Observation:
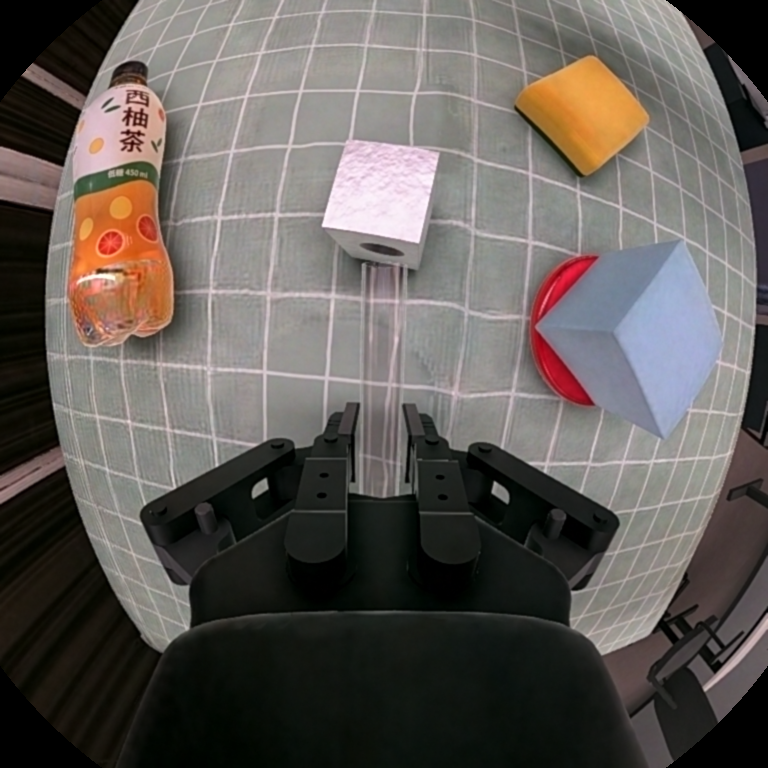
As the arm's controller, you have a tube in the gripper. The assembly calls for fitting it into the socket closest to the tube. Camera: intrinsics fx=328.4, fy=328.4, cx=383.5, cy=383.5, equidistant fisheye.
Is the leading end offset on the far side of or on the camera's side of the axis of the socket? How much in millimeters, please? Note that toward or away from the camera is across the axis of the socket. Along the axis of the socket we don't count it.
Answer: Unclear from this view: somewhere between 9 mm to the camera's side and 2 mm to the far side. A closer look or another angle would help.
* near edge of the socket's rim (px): (382, 245)
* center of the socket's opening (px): (381, 249)
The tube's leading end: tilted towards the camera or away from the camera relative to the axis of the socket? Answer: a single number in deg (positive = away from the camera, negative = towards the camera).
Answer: -1
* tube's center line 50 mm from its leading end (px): (381, 375)
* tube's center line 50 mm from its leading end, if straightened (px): (360, 373)
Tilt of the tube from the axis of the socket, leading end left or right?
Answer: left
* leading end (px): (384, 264)
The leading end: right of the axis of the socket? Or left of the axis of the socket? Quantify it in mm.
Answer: right, 3 mm
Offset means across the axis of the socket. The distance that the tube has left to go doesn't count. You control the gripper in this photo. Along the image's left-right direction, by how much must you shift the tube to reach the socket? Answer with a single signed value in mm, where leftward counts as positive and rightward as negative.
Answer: +3 mm
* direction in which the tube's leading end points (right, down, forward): [0.03, -0.98, -0.22]
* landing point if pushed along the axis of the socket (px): (388, 250)
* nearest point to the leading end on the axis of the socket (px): (378, 263)
